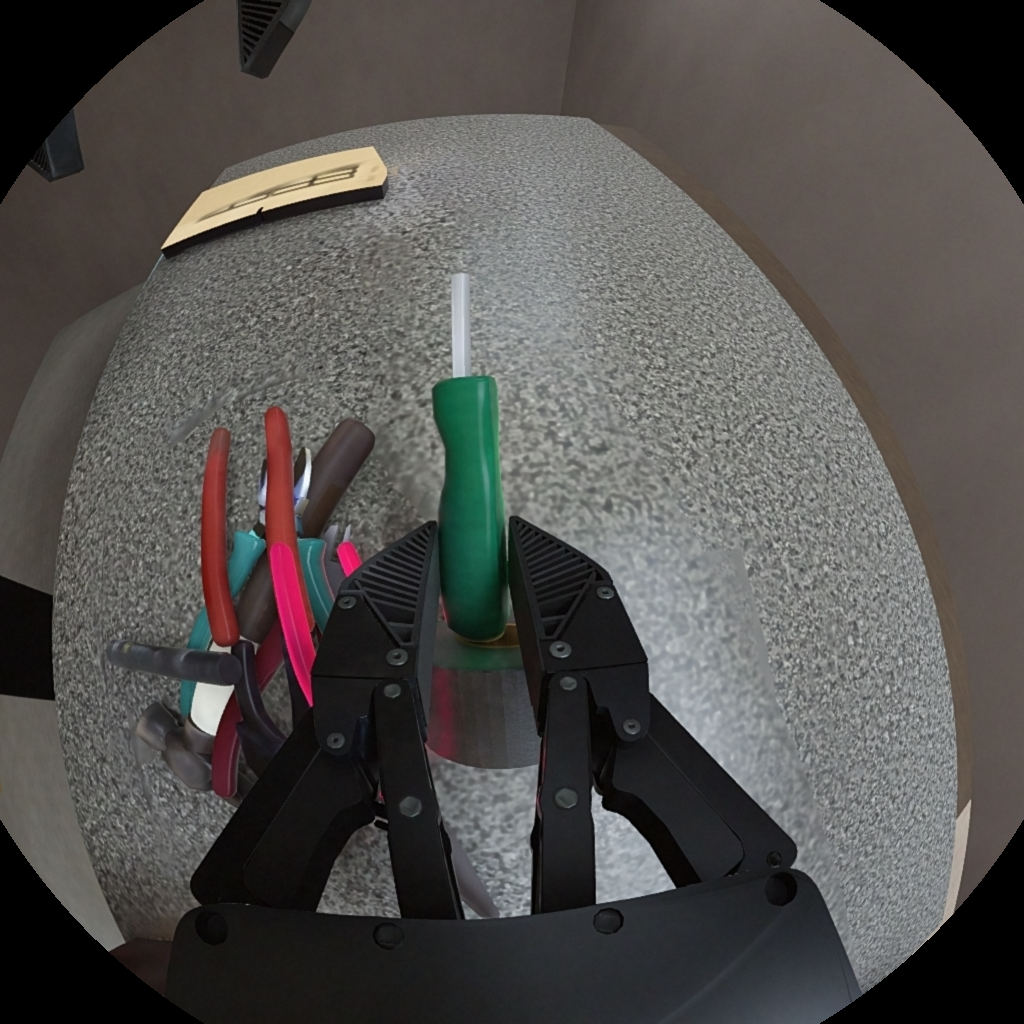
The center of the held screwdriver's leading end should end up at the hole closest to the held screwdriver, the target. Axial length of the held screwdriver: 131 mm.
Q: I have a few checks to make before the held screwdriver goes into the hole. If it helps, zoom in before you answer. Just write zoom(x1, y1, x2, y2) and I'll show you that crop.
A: zoom(340, 420, 630, 710)
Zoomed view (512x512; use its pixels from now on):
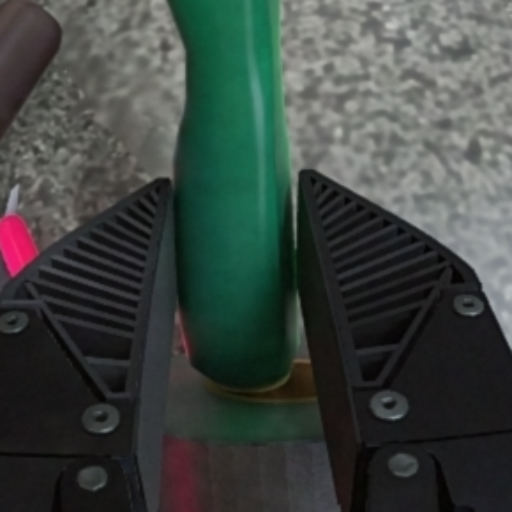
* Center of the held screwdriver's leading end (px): (250, 379)
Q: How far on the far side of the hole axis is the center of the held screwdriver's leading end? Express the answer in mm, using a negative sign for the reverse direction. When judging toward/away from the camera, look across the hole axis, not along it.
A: -4
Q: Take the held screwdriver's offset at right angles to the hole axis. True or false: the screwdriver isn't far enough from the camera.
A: True
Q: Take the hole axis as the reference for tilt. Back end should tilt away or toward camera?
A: away
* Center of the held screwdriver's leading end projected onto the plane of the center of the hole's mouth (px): (250, 387)
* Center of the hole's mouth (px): (282, 379)
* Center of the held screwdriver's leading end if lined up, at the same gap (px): (281, 371)
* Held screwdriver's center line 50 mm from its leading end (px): (234, 158)
